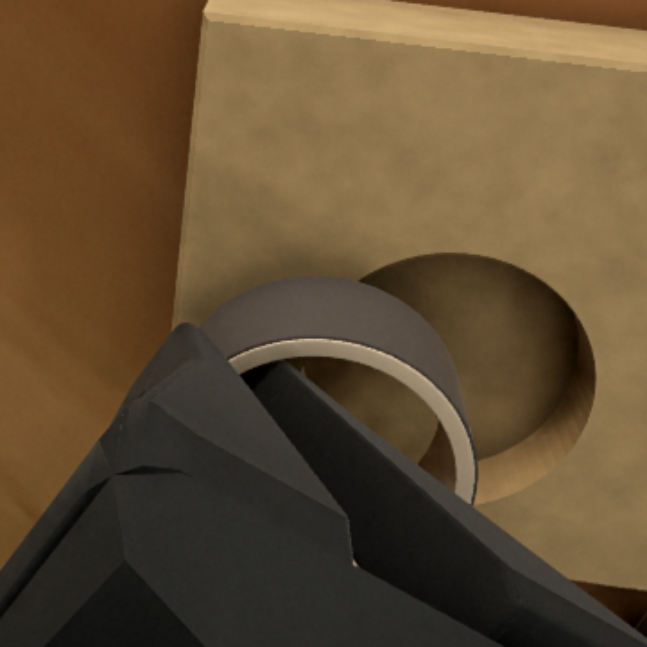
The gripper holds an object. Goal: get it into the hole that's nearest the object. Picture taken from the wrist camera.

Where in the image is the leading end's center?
(316, 402)
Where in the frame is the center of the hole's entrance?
(446, 385)
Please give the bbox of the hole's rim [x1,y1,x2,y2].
[301, 253, 595, 506]
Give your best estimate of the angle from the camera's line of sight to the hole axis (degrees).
32.5
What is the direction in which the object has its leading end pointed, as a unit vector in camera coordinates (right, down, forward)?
[0.09, -0.32, 0.94]
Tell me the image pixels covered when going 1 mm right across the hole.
6.5
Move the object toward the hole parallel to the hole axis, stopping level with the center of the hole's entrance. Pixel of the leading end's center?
(316, 395)
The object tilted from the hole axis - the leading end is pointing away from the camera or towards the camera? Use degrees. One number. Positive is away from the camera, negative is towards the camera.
-1.2
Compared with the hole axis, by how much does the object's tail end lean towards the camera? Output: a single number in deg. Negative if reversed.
-1.2
